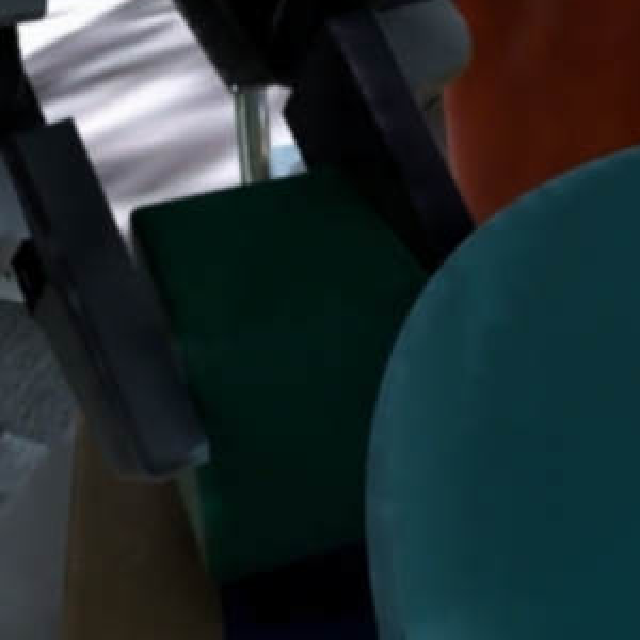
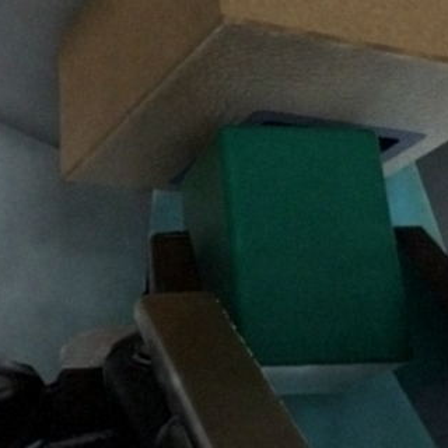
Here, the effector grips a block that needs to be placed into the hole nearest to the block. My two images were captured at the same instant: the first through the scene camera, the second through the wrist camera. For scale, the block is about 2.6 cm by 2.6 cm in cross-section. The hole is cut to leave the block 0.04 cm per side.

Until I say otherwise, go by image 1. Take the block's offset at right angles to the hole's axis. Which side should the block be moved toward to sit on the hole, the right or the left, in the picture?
right
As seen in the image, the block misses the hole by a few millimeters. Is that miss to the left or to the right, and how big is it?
To the left, 8.2 mm
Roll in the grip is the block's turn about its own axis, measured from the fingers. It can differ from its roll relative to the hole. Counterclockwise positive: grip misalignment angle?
-10°
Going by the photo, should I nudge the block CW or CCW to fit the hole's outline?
Nudge it 12° CW.
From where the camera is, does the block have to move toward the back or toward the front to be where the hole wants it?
front
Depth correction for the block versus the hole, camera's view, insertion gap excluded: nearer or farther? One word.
nearer
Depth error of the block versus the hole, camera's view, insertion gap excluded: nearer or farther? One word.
farther
